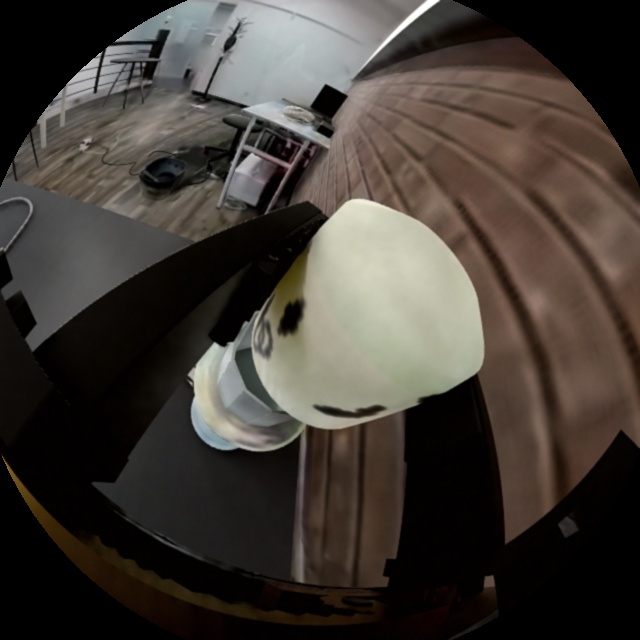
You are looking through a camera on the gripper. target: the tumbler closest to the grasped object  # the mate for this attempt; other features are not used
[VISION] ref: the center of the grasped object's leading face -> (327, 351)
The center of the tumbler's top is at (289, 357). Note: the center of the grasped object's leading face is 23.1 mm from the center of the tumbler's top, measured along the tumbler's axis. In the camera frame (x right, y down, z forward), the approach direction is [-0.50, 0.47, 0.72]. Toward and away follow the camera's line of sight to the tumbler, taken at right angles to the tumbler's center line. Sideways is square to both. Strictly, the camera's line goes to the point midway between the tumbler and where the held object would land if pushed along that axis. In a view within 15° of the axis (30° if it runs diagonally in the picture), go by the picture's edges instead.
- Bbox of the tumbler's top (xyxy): [232, 307, 338, 415]
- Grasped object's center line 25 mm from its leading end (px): (364, 323)
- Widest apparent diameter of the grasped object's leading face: 152 px
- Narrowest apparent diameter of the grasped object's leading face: 119 px
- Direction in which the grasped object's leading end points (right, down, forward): [-0.50, 0.48, 0.72]
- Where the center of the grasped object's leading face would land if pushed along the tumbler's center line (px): (302, 368)
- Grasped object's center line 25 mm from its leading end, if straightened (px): (364, 324)

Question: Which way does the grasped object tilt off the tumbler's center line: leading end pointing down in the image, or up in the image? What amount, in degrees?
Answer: 0°

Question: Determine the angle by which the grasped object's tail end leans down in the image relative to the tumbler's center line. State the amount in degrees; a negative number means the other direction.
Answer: 0

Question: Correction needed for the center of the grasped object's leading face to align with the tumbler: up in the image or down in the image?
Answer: Up

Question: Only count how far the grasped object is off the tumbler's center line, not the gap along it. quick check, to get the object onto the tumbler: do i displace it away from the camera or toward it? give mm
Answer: toward the camera, 2.0 mm

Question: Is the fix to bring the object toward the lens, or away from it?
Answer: Toward the lens, 2.0 mm.
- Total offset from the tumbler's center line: 8.5 mm
